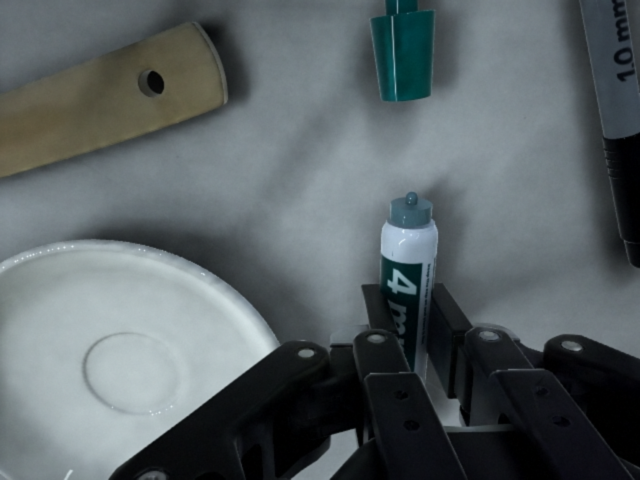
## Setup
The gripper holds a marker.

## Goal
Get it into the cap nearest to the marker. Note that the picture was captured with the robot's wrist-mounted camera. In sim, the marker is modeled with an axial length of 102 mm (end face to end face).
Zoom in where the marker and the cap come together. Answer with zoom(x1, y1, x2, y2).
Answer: zoom(240, 40, 590, 390)
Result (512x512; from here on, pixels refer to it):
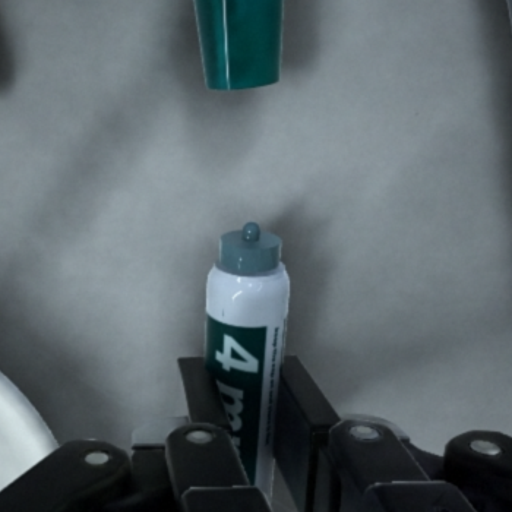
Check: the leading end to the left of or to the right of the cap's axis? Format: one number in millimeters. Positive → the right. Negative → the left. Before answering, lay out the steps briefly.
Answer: Leading end at (251, 221), cap at (242, 84)
Gap along the axis ≈ 26.8 mm
Pushed straight in, it lands at (245, 88)
Its miss has a component of 2.5 px to the right
Scale that way ≈ 5.18 px/mm
Offset = 2.5 / 5.18 = 0.5 mm
Answer: 0.5
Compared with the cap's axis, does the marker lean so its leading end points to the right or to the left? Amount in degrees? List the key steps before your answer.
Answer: Leading end at (251, 221)
50 mm back along its center line: (238, 427)
If it were straight, that would be at (261, 426)
The difference has a component of 22.7 px to the left
At about 4.35 px/mm, that's 22.7 / 4.35 = 5.2 mm
Its back end leans asin(5.2 / 50) = 6° that way, so its leading end points to the right
Answer: Right, 6 degrees
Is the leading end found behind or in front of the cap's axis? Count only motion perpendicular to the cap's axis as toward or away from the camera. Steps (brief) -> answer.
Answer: Leading end at (251, 221), cap at (242, 84)
Gap along the axis ≈ 26.8 mm
Pushed straight in, it lands at (245, 88)
Its miss has a component of 4.9 px toward the viewer
Scale that way ≈ 0.69 px/mm
Offset = 4.9 / 0.69 = 7.1 mm
Answer: In front
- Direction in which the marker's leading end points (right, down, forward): [-0.01, -0.92, -0.39]
